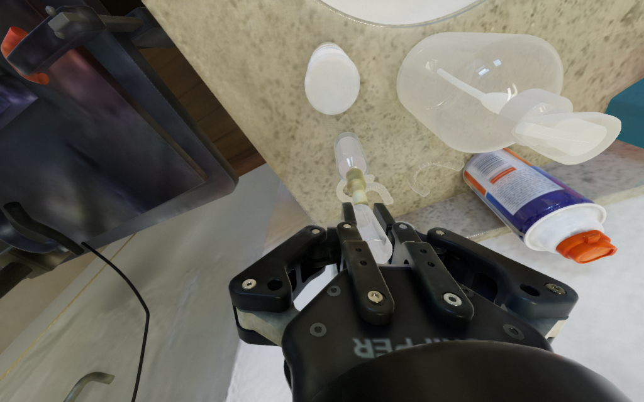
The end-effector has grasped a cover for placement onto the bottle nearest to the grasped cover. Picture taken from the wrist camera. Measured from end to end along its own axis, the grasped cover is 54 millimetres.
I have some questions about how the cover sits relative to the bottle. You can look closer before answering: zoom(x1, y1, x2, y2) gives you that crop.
zoom(310, 180, 410, 280)
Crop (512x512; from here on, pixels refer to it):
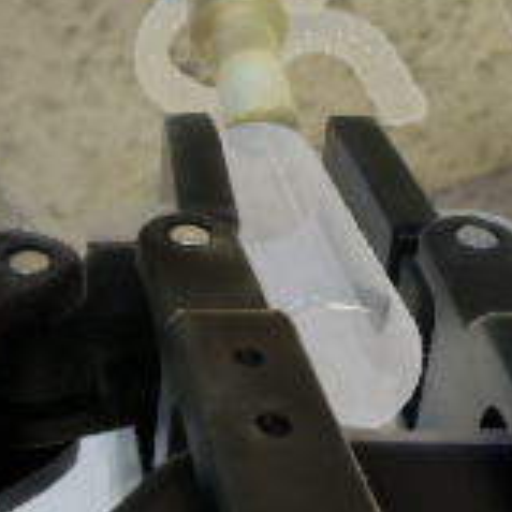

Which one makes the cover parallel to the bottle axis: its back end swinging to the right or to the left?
left

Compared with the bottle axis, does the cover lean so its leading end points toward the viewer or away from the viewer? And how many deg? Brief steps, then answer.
If it were straight, the cover would be seen about 44° from end-on
It's seen about 24° from end-on
Its back end leans 44 - 24 = 20° toward the viewer, so its leading end points away from the viewer
Final answer: 20 degrees away

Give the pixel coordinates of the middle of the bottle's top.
(263, 133)

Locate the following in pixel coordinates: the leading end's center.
(255, 184)

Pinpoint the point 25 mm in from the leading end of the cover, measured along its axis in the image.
(285, 252)

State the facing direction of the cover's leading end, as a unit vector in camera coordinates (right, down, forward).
[0.00, -0.31, 0.95]

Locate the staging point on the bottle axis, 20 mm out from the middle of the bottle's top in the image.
(282, 218)

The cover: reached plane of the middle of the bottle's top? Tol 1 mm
no

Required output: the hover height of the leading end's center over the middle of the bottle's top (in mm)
9.3

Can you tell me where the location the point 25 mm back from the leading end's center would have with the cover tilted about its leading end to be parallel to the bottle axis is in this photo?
(280, 304)

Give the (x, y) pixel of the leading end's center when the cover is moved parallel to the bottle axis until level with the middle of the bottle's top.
(247, 146)
